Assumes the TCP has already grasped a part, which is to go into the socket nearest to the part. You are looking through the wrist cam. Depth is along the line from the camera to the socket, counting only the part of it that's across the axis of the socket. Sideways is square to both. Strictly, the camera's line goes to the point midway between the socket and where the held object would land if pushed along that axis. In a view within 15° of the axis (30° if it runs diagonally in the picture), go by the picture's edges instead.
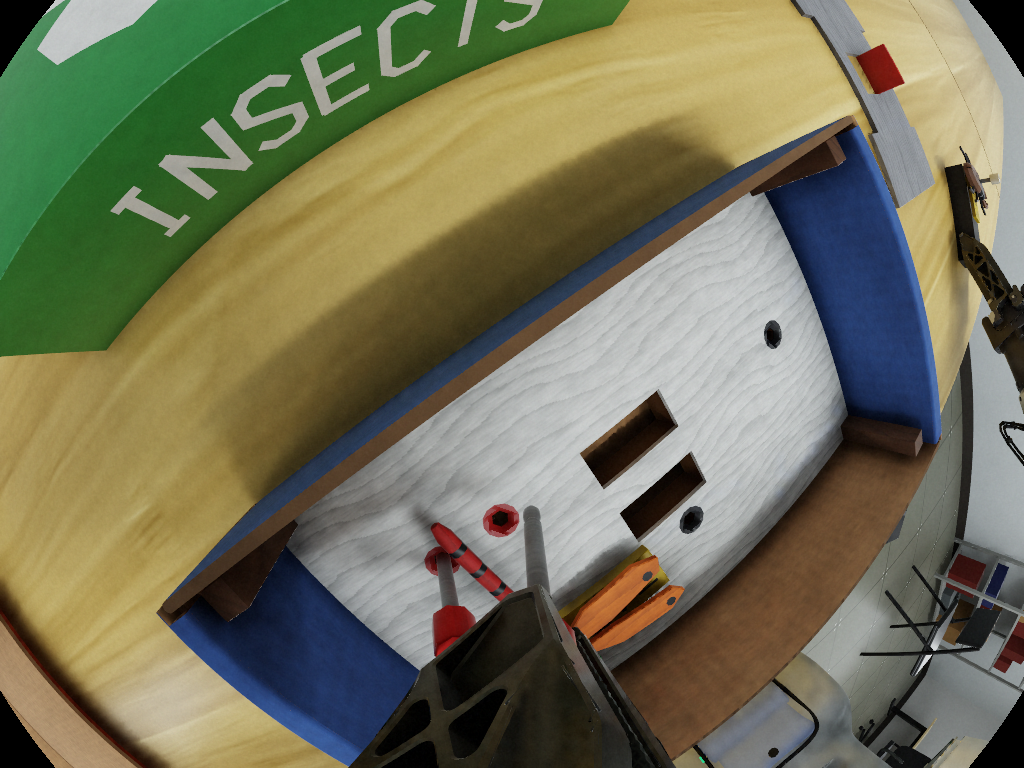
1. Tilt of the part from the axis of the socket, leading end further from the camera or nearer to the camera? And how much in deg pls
1.5° nearer
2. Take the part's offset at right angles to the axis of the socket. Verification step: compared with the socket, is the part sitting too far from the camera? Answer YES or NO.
NO
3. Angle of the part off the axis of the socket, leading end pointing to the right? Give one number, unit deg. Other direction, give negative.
14.5
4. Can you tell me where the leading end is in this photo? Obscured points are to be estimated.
[530, 507]
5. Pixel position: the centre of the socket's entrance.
[501, 520]
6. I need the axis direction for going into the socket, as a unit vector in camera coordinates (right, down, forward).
[-0.22, -0.09, 0.97]
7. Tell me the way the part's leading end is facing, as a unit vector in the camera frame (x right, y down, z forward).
[-0.01, -0.23, 0.97]
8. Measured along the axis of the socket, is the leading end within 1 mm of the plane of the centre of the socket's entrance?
No
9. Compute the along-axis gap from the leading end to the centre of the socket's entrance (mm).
13.2
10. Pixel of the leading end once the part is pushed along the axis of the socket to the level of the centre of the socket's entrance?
[518, 489]
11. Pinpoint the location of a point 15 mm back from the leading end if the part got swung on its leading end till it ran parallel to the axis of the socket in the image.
[550, 534]
